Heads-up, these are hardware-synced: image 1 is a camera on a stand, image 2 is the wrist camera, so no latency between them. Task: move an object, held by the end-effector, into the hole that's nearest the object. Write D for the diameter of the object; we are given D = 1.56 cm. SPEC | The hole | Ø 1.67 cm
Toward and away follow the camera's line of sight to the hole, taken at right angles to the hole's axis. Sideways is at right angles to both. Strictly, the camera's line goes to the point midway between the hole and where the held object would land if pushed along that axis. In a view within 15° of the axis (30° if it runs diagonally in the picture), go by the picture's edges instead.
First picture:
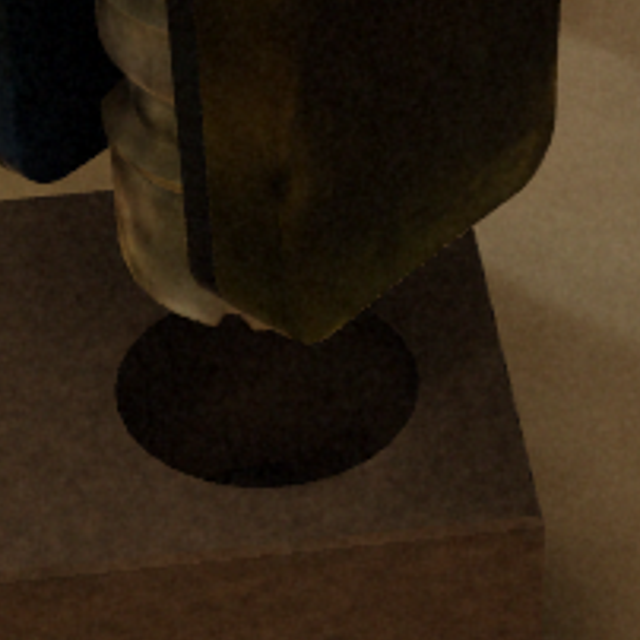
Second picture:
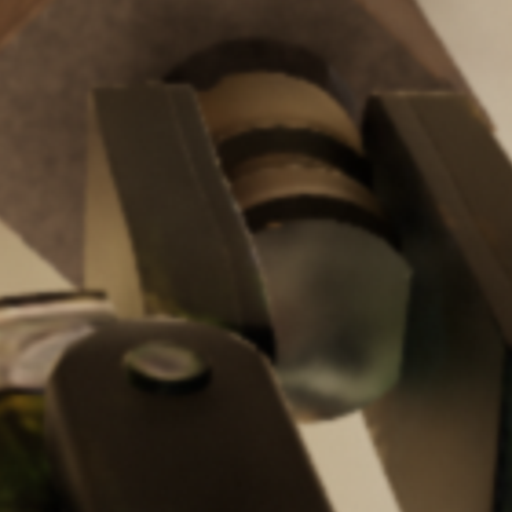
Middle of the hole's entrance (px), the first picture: [267, 384]
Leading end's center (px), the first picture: [265, 249]
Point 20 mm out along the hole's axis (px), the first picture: [248, 78]
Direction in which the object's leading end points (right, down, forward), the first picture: [0.03, 0.61, 0.80]
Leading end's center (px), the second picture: [251, 164]
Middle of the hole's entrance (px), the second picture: [249, 143]
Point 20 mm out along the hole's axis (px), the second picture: [296, 265]
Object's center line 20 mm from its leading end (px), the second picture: [299, 304]
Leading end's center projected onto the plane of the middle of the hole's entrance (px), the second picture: [235, 121]
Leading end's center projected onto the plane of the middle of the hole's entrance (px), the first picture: [271, 360]
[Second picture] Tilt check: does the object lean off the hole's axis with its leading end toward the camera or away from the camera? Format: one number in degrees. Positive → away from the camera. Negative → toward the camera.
-1
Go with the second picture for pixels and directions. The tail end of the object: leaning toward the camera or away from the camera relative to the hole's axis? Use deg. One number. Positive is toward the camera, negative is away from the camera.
-1
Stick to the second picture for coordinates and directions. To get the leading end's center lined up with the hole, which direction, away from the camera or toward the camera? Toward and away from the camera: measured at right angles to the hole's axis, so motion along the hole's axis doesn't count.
Away
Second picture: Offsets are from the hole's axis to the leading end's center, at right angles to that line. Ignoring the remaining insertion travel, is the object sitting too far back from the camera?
No.
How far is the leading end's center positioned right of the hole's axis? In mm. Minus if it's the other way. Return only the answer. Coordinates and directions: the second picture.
0
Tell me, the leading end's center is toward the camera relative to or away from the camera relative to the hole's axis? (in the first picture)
Away
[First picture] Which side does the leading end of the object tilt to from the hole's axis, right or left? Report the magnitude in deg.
Right, 1°
